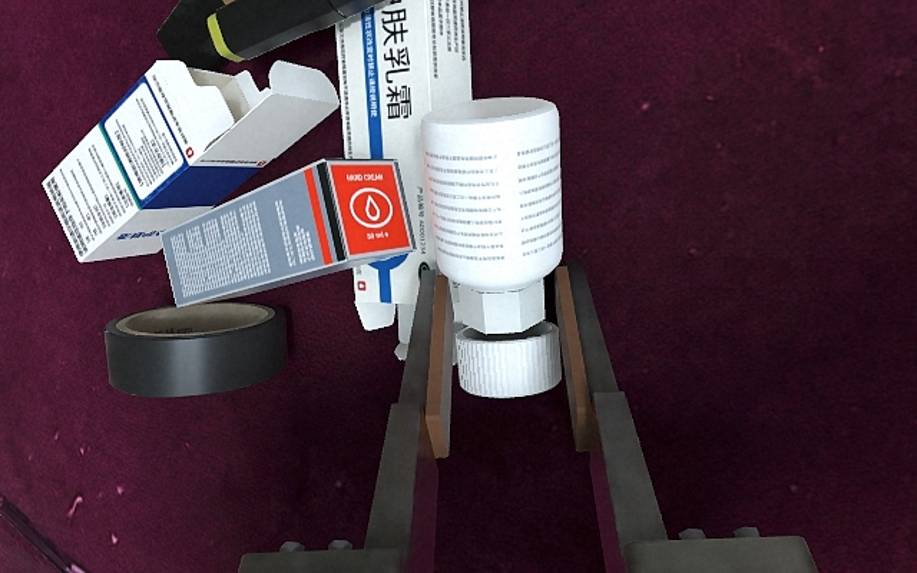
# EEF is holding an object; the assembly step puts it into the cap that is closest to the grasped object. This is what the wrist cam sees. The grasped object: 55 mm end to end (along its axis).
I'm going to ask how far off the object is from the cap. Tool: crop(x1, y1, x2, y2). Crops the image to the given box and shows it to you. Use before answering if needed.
crop(320, 20, 690, 390)
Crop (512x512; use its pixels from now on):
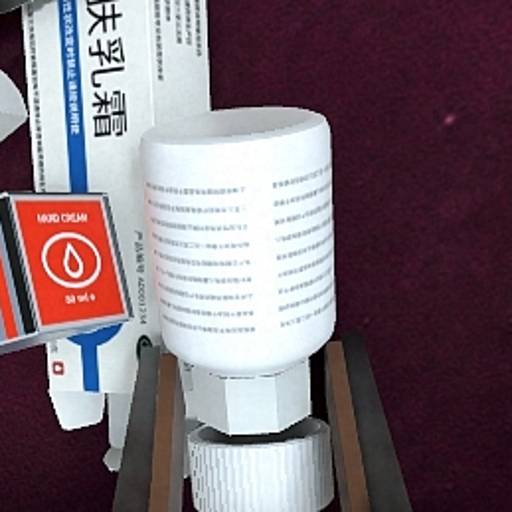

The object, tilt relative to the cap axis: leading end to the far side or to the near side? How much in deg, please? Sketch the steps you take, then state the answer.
If it were straight, the object would be seen about 79° from end-on
It's seen about 62° from end-on
Its rear end leans 79 - 62 = 17° to the near side, so its leading end points to the far side
Final answer: far side, 17 deg

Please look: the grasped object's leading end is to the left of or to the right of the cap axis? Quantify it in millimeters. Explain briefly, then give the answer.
Leading end at [253, 406], cap at [258, 429]
Gap along the axis ≈ 5.7 mm
Pushed straight in, it lands at [255, 434]
Its miss has a component of 2.7 px left
Scale that way ≈ 4.93 px/mm
Offset = 2.7 / 4.93 = 0.5 mm
Final answer: left, 0.5 mm

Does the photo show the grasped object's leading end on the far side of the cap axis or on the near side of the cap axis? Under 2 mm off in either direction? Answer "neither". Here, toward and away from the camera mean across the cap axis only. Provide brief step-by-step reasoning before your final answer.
Leading end at [253, 406], cap at [258, 429]
Gap along the axis ≈ 5.7 mm
Pushed straight in, it lands at [255, 434]
Its miss has a component of 4.5 px to the near side
Scale that way ≈ 1.06 px/mm
Offset = 4.5 / 1.06 = 4.2 mm
Final answer: near side

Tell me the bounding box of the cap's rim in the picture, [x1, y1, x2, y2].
[196, 416, 319, 444]

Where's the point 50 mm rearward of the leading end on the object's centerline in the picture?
[234, 152]

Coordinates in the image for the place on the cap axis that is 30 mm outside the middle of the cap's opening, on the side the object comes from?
[247, 282]

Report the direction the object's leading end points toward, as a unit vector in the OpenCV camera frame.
[0.10, 0.90, 0.42]

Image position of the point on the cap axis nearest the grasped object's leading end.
[256, 402]

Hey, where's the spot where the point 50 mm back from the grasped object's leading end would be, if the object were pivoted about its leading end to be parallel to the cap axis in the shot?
[233, 149]

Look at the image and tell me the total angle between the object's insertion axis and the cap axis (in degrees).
17 deg
